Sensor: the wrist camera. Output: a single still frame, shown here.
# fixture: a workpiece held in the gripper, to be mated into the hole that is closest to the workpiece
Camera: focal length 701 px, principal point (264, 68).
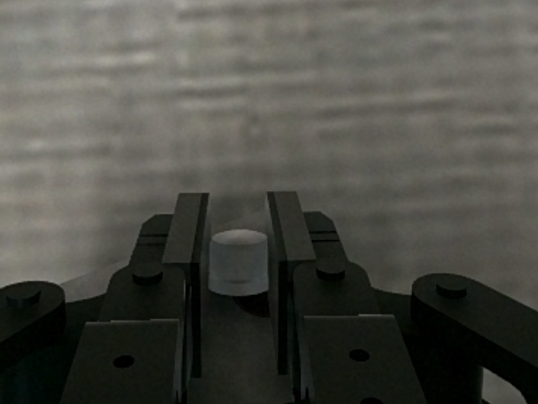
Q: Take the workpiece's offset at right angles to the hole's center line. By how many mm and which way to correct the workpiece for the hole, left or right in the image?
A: 7 mm right

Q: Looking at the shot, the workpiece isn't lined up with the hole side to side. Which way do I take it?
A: Right

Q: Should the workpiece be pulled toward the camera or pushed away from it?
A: pushed

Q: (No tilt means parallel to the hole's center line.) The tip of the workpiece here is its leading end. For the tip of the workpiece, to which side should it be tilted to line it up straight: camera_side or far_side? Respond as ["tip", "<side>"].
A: ["tip", "far_side"]
